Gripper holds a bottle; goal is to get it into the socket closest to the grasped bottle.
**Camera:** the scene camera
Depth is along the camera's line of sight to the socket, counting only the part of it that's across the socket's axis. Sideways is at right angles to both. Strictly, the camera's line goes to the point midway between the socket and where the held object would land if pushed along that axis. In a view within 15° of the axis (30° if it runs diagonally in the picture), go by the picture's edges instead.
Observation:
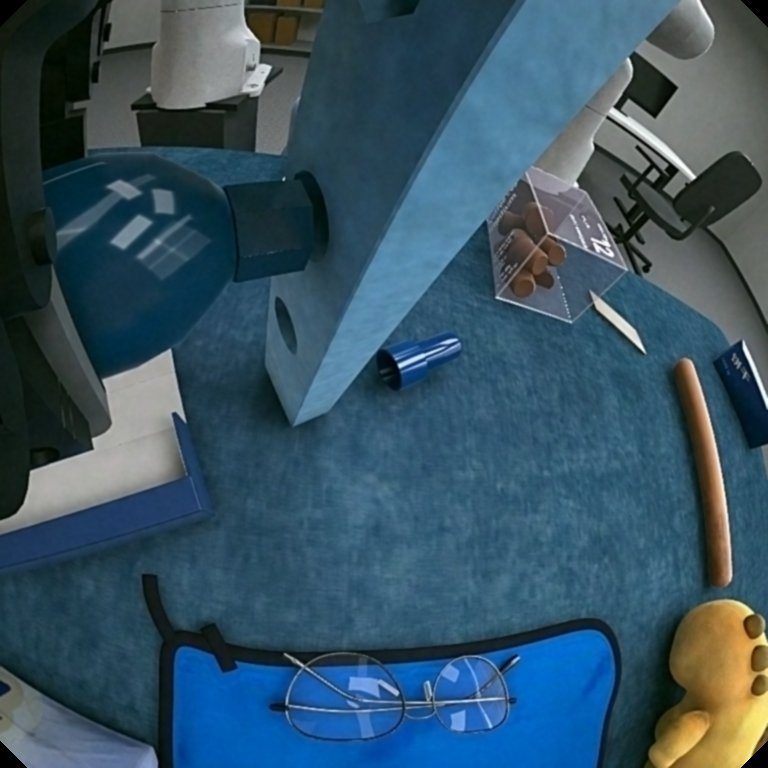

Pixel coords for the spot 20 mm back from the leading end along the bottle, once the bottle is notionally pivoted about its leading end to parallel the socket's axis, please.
(207, 247)
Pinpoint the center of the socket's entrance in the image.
(307, 217)
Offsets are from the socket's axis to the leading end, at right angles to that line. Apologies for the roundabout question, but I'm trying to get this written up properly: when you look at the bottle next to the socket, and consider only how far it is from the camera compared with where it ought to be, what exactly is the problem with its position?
It's too close to the camera
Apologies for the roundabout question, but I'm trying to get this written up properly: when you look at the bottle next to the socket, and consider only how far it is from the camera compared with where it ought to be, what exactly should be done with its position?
Move it farther from the camera
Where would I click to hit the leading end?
(295, 224)
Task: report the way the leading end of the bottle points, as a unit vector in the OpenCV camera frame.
[0.81, -0.30, 0.51]
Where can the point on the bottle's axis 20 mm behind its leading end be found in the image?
(206, 238)
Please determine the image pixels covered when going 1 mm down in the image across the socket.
4.2
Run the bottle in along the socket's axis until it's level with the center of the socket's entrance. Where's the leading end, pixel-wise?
(311, 221)
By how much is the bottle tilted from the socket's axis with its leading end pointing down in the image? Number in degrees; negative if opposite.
5
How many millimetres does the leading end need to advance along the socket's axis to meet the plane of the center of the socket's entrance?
3.8 mm
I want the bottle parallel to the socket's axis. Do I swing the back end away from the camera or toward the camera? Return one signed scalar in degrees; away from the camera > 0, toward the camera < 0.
4
